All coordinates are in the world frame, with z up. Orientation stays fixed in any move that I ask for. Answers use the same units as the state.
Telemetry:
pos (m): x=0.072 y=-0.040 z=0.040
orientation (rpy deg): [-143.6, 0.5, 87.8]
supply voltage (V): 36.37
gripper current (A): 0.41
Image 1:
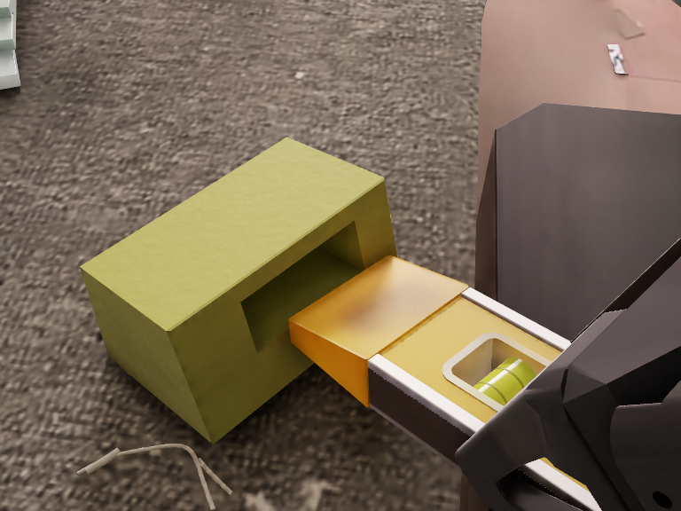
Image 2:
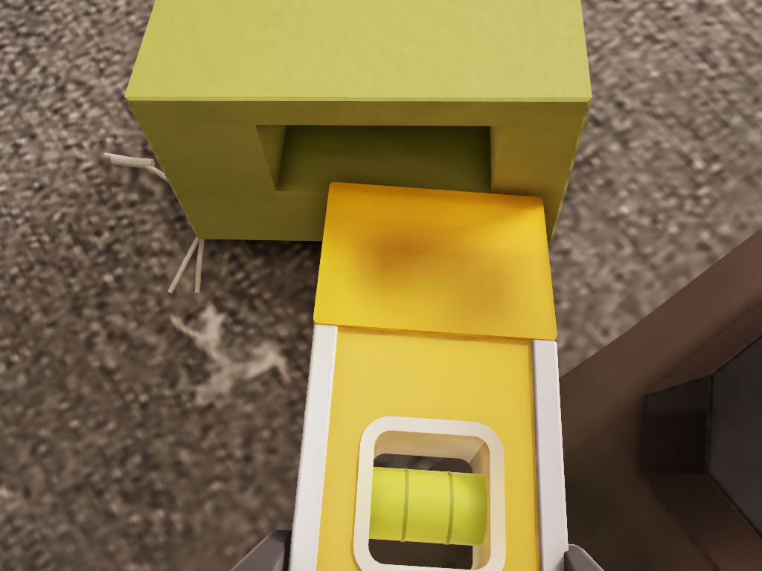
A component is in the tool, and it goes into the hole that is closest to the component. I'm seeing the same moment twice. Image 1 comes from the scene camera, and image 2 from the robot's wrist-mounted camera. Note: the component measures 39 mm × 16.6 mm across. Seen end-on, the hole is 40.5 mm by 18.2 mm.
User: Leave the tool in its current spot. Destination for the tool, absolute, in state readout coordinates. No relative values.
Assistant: x=0.072 y=-0.040 z=0.040
